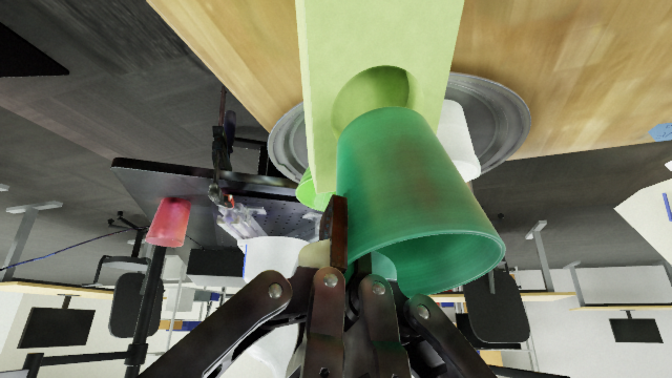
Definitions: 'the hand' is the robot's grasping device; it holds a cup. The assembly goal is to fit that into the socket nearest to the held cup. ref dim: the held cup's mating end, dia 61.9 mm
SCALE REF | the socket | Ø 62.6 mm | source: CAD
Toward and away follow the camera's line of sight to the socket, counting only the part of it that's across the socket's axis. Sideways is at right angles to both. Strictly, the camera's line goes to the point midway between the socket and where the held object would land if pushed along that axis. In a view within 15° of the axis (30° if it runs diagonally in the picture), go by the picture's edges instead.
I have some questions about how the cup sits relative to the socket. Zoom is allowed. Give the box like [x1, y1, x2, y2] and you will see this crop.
[180, 0, 550, 370]
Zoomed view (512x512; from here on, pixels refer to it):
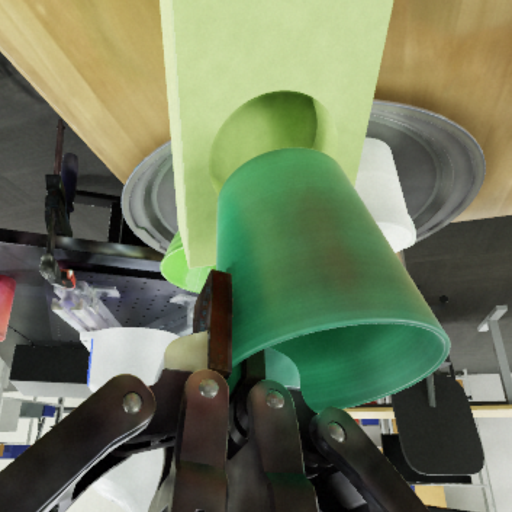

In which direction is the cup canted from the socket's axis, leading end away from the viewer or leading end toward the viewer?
toward

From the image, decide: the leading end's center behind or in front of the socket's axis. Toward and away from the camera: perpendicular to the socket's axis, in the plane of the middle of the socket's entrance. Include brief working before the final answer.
Leading end at (280, 196), socket at (274, 159)
Gap along the axis ≈ 22.8 mm
Pushed straight in, it lands at (265, 172)
Its miss has a component of 5.8 px away from the viewer
Scale that way ≈ 1.8 px/mm
Offset = 5.8 / 1.8 = 3.2 mm
Answer: behind

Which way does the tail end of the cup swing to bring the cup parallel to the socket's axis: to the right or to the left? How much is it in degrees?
12° right
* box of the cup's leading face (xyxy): [217, 144, 343, 237]
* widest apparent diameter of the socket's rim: 138 px
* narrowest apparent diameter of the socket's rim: 115 px
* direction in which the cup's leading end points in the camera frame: [-0.11, -0.80, 0.59]
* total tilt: 15°
